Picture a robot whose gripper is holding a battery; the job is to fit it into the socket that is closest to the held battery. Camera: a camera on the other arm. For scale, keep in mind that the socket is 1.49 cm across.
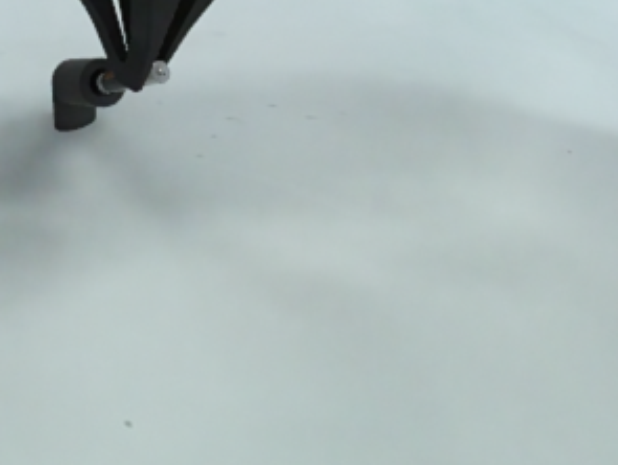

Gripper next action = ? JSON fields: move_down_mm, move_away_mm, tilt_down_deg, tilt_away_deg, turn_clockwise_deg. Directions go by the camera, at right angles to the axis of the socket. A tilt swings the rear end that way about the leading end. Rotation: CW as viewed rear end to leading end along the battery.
{"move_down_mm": -0.2, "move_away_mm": 0.2, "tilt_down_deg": 9, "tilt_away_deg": -9, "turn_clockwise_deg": 0}
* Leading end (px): (105, 83)
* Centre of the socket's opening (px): (103, 82)
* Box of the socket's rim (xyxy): [89, 67, 117, 97]
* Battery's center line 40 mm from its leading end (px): (156, 72)
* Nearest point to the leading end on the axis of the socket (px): (105, 82)
